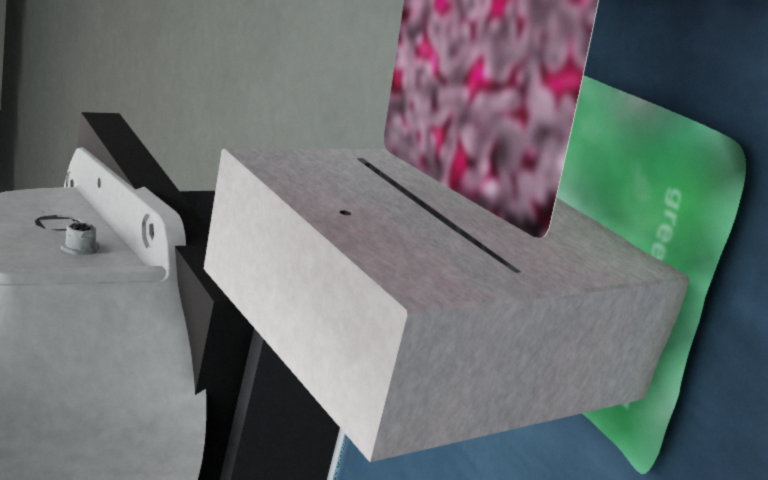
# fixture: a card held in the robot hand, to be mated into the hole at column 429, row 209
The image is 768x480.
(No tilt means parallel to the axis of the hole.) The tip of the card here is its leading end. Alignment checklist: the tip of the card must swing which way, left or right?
left

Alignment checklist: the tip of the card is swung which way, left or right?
right

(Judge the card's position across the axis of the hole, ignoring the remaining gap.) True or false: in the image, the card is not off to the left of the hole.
True

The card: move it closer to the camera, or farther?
Farther

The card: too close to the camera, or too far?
Too close

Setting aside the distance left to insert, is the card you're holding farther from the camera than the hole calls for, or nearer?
Nearer
